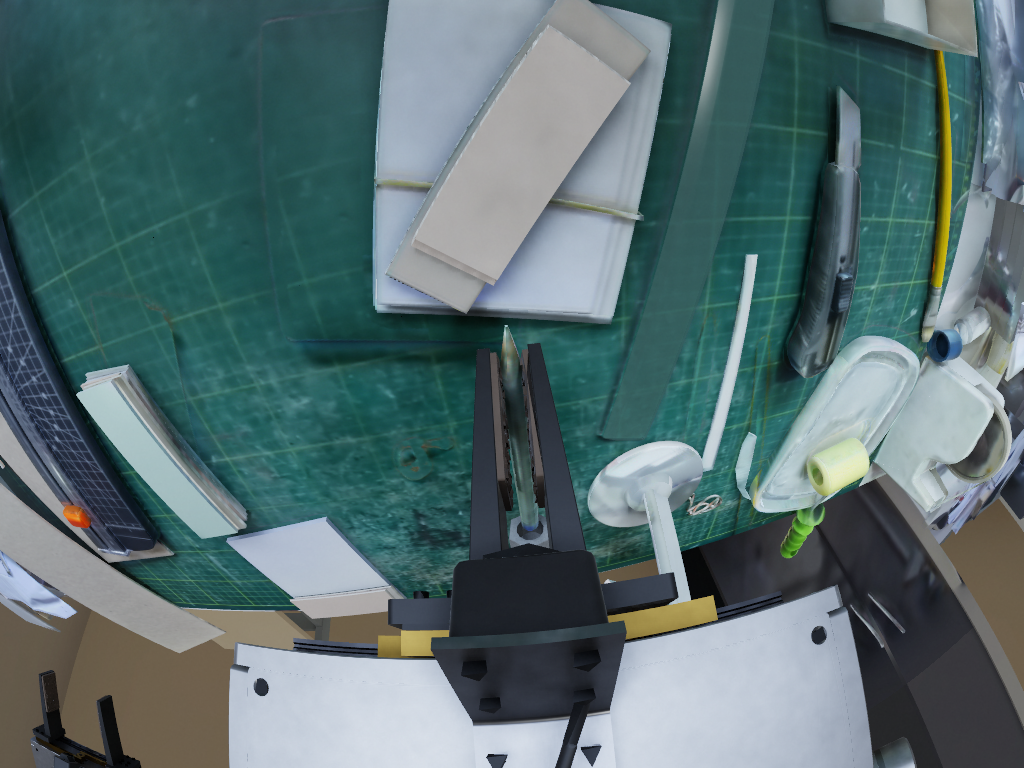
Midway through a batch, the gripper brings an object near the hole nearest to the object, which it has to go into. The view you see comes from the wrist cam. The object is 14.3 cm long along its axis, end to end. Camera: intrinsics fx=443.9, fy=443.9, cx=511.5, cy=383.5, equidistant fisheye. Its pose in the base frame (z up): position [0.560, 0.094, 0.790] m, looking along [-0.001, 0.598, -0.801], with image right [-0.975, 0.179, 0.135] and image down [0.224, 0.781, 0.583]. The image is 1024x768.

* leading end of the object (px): (530, 524)
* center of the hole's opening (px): (530, 529)
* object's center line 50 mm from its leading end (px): (524, 480)
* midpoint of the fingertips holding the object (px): (511, 373)
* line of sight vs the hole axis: 35°
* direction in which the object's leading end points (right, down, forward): [0.08, 0.67, 0.74]
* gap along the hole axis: 1 mm
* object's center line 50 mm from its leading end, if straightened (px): (522, 465)
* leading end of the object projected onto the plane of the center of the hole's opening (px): (530, 525)
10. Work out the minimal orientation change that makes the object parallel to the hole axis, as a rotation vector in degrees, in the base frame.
[11, -1, 0]
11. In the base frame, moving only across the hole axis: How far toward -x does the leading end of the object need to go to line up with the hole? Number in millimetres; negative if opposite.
-1
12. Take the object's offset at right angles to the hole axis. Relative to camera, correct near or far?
Near
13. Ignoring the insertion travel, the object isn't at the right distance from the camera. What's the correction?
Bring it closer to the camera.
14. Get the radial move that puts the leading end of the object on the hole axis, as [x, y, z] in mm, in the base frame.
[0.6, 0.0, 2.4]
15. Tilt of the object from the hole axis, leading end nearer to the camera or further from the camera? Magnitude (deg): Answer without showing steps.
further, 11°
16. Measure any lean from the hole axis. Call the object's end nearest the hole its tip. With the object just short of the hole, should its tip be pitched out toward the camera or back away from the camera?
Out toward the camera
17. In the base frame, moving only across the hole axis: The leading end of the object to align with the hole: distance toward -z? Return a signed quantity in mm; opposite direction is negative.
-2
